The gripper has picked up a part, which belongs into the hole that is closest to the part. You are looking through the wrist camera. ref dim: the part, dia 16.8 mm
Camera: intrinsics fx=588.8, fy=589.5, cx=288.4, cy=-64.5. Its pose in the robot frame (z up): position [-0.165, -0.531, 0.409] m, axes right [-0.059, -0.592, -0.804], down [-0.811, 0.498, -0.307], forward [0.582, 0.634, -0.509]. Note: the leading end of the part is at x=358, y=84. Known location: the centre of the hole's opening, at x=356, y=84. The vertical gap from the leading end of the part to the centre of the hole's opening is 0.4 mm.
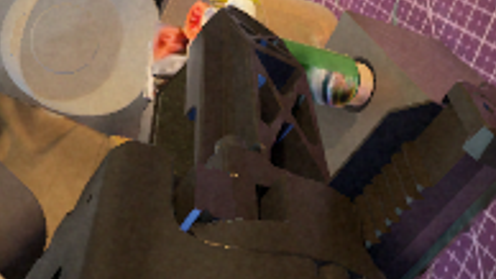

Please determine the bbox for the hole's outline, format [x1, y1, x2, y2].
[337, 57, 375, 113]
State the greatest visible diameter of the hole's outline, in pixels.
57 px
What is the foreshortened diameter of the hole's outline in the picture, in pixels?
37 px
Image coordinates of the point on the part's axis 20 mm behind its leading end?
x=310, y=73
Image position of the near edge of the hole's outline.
x=374, y=89
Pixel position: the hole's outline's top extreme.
x=361, y=57
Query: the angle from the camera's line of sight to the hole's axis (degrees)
49°
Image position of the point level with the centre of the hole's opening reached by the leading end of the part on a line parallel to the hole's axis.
x=359, y=85
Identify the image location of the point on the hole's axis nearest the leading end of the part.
x=355, y=84
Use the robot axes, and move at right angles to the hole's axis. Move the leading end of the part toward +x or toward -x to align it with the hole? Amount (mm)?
+x, 0.7 mm
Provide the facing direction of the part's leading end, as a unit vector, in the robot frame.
[0.01, -0.01, -1.00]
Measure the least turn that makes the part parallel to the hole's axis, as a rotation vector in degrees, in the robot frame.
[0, 0, 0]
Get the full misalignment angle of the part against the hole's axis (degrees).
1°
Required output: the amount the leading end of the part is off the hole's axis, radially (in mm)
1.8 mm
